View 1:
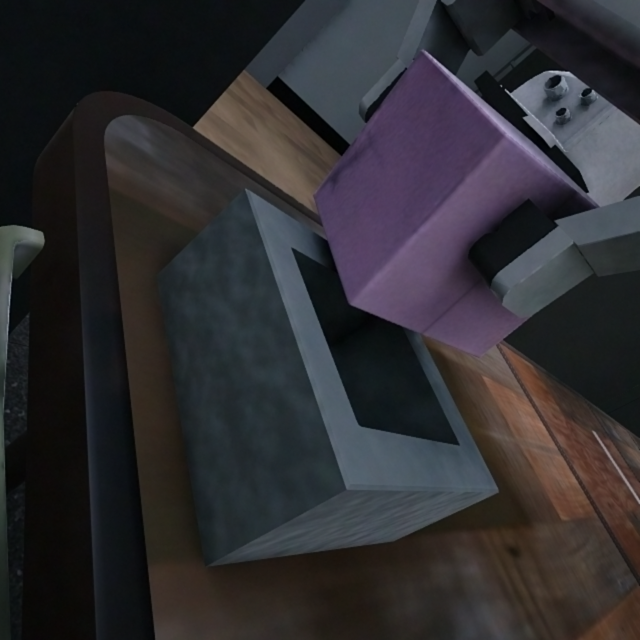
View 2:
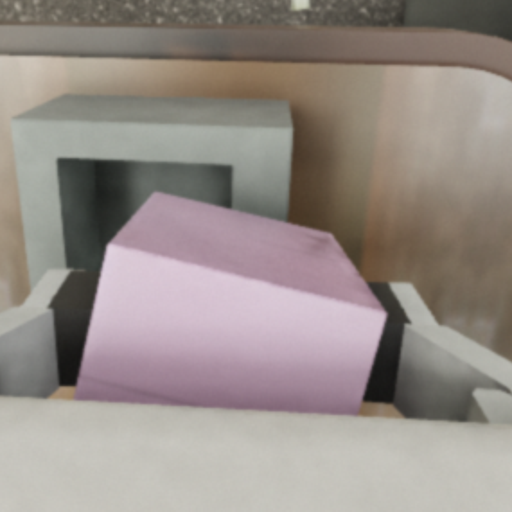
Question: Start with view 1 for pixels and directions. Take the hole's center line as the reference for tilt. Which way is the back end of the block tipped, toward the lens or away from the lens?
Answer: Toward the lens

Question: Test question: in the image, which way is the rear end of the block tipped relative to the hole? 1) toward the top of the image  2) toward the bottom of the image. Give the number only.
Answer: 1

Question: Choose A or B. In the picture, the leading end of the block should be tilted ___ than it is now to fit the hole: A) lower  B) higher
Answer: B

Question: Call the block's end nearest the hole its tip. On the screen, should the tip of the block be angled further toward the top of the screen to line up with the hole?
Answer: Yes

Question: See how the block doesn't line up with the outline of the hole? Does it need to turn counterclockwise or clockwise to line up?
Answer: counterclockwise

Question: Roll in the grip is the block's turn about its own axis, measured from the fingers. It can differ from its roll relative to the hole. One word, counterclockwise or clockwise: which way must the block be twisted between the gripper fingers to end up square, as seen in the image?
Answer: counterclockwise

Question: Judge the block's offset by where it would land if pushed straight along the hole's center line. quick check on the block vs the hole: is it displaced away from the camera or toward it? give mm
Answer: away from the camera, 20.9 mm

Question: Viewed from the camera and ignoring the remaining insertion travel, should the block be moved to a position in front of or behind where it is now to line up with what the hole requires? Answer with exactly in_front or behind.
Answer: in_front

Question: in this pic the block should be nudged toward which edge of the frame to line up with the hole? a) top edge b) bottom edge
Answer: b

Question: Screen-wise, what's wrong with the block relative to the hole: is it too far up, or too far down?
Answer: It's too far up on the screen.
